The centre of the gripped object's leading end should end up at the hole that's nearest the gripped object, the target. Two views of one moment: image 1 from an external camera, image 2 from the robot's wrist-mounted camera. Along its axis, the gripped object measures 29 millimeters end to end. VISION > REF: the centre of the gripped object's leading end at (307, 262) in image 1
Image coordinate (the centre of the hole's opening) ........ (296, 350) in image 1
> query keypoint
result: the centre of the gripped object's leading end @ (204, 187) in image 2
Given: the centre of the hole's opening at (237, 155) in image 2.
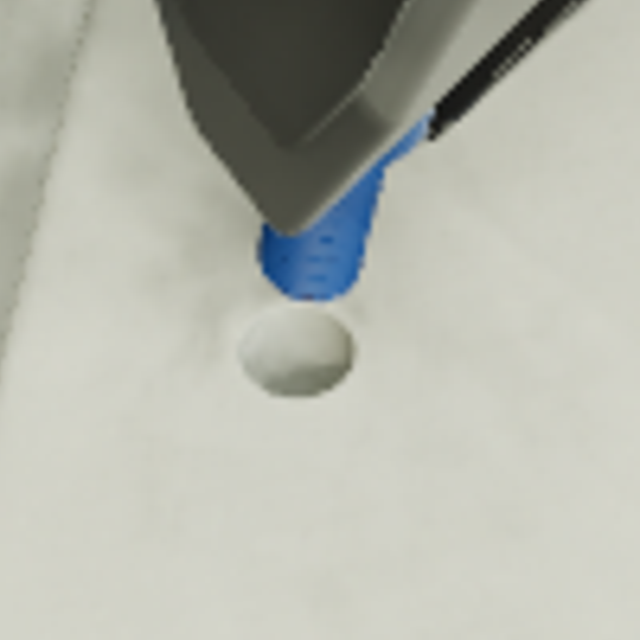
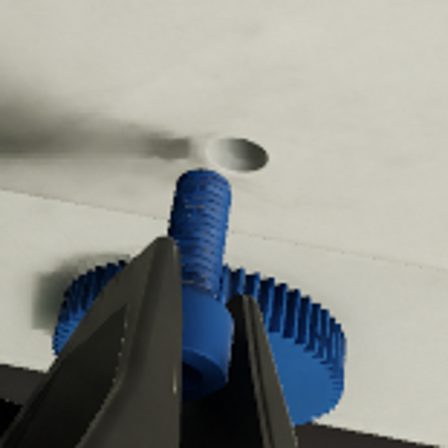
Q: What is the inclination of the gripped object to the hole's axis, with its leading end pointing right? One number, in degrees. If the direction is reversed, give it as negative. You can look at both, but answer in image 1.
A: -8
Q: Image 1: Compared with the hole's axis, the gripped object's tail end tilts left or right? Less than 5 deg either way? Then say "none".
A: right
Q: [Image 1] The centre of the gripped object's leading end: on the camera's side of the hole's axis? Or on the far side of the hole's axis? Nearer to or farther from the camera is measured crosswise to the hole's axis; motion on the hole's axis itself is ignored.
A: far side
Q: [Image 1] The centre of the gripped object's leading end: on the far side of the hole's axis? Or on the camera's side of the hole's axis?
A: far side
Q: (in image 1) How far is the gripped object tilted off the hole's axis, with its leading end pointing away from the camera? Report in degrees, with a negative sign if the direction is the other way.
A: 2
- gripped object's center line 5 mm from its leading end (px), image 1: (316, 225)
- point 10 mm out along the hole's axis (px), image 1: (297, 273)
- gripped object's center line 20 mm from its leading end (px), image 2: (184, 313)
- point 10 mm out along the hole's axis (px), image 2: (227, 217)
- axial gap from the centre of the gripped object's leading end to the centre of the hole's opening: 6.2 mm
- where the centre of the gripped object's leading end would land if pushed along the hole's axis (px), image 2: (210, 150)
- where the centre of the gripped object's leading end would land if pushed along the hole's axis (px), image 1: (307, 310)
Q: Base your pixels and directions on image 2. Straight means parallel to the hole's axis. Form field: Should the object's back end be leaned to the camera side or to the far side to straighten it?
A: The back end should be leaned 8° to the far side.
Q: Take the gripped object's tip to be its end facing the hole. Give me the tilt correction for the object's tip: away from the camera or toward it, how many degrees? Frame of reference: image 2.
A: Toward the camera, 8°
